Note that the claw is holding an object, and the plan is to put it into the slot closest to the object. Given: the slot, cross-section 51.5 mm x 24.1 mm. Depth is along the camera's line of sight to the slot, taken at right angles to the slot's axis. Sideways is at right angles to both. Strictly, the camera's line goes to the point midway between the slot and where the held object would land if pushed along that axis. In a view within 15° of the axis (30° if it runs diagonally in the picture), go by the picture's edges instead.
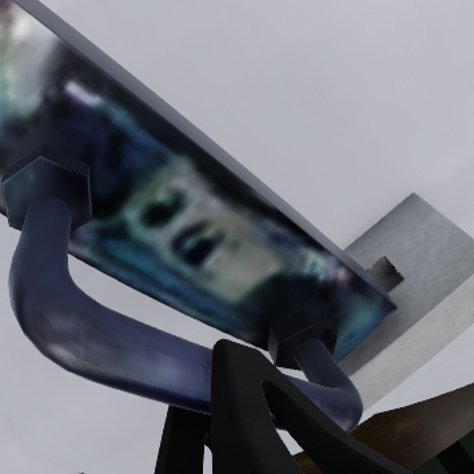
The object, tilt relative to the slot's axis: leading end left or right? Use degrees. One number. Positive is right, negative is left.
9
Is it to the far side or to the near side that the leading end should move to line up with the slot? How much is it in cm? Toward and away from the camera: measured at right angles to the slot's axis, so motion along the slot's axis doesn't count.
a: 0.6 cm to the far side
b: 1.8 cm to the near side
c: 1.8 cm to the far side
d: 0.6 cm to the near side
c
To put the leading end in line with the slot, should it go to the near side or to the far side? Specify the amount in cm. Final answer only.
1.8 cm to the far side
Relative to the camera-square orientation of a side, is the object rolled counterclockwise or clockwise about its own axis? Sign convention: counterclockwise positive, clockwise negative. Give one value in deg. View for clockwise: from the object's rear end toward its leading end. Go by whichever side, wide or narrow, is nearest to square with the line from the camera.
-22
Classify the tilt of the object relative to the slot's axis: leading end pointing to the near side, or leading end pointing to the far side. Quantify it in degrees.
6° to the far side
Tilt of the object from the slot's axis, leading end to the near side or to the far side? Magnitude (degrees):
6° to the far side
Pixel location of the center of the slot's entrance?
(356, 297)
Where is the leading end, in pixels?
(352, 327)
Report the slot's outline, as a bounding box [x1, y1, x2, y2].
[311, 255, 405, 342]
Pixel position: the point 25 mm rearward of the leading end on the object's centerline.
(321, 309)
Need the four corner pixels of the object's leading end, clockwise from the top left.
(309, 343), (377, 279), (399, 308), (326, 375)
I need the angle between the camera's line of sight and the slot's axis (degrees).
46
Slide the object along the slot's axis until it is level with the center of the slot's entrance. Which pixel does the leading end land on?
(357, 332)
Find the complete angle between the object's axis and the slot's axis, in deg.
10
